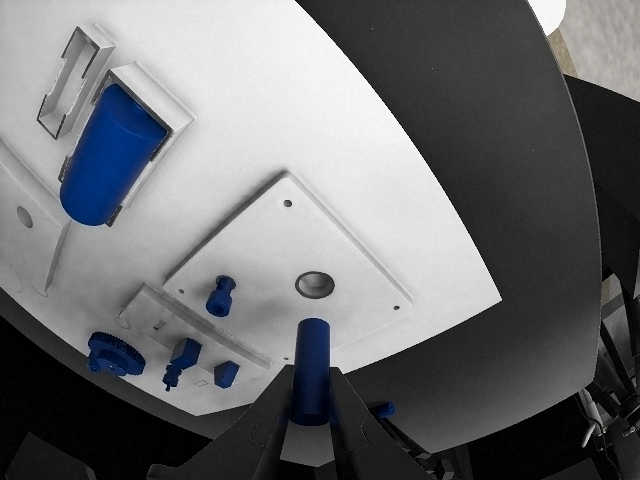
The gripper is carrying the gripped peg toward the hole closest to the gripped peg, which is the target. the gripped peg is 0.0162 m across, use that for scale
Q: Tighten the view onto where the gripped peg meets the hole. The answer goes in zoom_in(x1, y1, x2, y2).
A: zoom_in(190, 210, 410, 430)
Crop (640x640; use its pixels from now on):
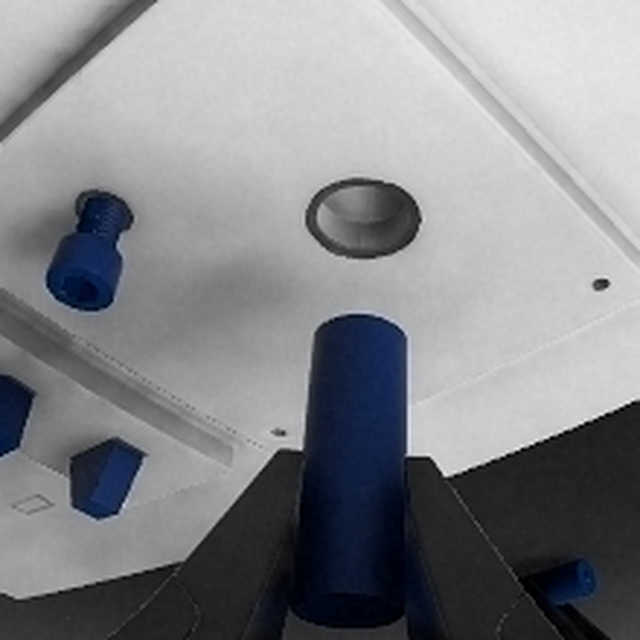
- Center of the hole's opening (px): [363, 220]
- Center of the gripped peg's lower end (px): [360, 340]
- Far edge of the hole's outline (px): [362, 251]
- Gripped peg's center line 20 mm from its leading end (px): [355, 441]
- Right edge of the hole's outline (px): [410, 221]
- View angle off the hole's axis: 45.8 degrees
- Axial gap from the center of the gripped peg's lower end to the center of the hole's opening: 22 mm
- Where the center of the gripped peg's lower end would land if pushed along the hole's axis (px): [363, 247]
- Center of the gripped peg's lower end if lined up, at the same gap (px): [359, 313]
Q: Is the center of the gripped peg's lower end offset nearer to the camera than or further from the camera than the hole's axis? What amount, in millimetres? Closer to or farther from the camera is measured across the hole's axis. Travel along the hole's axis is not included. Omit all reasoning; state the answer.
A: 7 mm further
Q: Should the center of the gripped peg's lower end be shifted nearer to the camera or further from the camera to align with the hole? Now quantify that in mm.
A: 7 mm nearer
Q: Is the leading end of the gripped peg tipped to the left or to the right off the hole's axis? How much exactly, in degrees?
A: 0.5 degrees right
